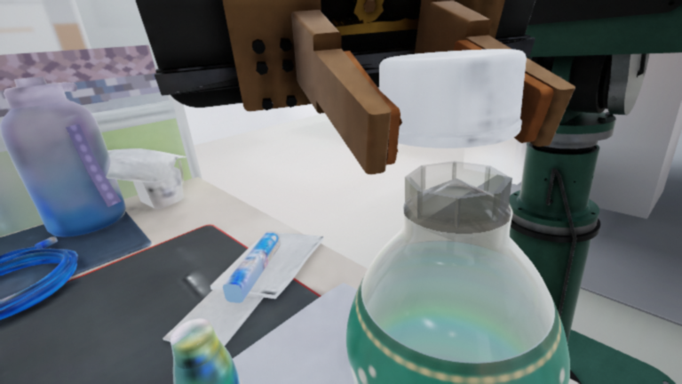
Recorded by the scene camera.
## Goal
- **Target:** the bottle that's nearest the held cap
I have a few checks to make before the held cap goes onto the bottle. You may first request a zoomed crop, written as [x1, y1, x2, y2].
[280, 20, 560, 300]
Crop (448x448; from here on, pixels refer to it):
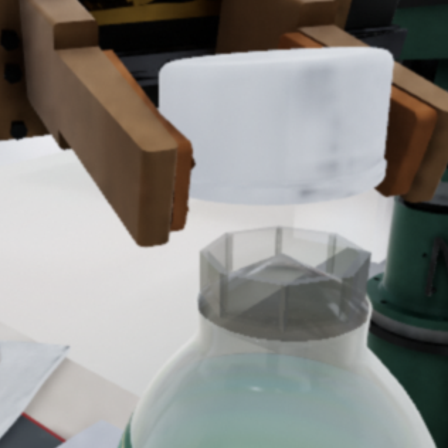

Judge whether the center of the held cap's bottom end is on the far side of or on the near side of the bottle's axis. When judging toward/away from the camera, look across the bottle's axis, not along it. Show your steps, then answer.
Lower end at (265, 176), bottle at (282, 251)
Gap along the axis ≈ 12.8 mm
Pushed straight on, it lands at (262, 259)
Its miss has a component of 8.2 px to the near side
Scale that way ≈ 2.41 px/mm
Offset = 8.2 / 2.41 = 3.4 mm
Answer: near side

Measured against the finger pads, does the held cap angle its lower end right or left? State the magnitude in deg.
0°

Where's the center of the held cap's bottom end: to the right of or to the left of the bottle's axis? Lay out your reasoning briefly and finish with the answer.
Lower end at (265, 176), bottle at (282, 251)
Gap along the axis ≈ 12.8 mm
Pushed straight on, it lands at (262, 259)
Its miss has a component of 19.7 px left
Scale that way ≈ 6.83 px/mm
Offset = 19.7 / 6.83 = 2.9 mm
Answer: left
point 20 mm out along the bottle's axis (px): (288, 119)
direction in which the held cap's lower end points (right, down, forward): [0.07, 0.92, 0.39]
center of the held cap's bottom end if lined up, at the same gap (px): (286, 170)
